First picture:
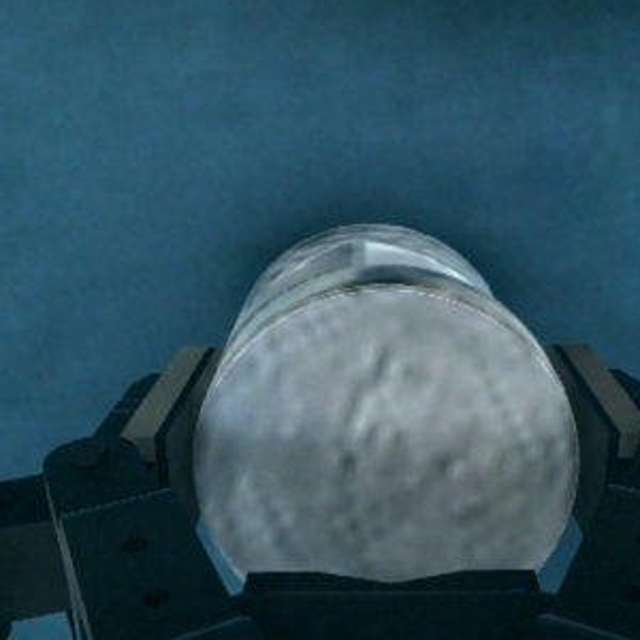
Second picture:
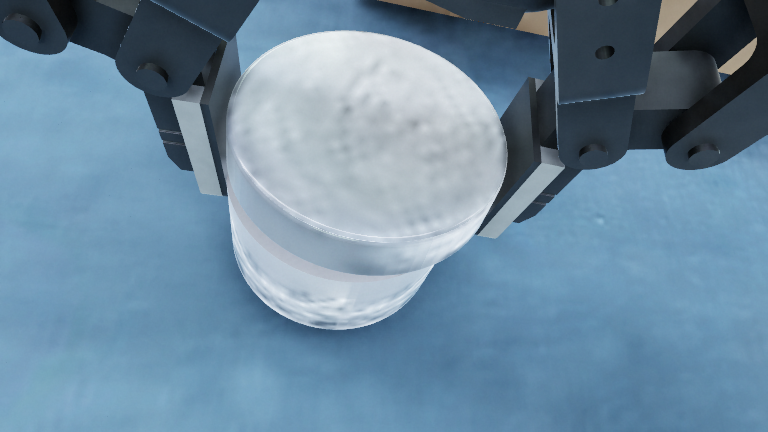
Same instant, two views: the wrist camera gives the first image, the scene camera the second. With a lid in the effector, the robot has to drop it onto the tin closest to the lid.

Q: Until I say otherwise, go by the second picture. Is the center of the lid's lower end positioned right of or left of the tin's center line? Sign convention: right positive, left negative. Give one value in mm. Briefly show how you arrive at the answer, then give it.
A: Leading end at x=364, y=157, tin at x=351, y=169
Gap along the axis ≈ 5.8 mm
Pushed straight on, it lands at x=360, y=171
Its miss has a component of 9.7 px right
Scale that way ≈ 4.16 px/mm
Offset = 9.7 / 4.16 = 2.3 mm
Answer: +2.3
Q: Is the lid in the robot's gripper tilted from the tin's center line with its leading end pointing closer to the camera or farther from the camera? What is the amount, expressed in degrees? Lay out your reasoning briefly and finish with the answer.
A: If it were straight, the lid would be seen about 36° from end-on
It's seen about 41° from end-on
Its rear end leans 41 - 36 = 5° farther from the camera, so its leading end points closer to the camera
Answer: closer, 5 deg
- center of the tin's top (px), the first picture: x=371, y=425
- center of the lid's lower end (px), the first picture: x=385, y=441
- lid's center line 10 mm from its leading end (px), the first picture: x=386, y=466
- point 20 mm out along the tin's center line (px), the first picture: x=371, y=483
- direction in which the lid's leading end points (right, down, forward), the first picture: [0.00, -0.22, 0.98]
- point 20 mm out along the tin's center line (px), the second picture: x=364, y=116
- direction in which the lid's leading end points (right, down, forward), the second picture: [-0.19, 0.55, 0.81]
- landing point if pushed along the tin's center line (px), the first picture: x=384, y=426
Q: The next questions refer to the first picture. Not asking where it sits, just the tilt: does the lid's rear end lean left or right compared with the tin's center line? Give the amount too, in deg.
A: 0 deg
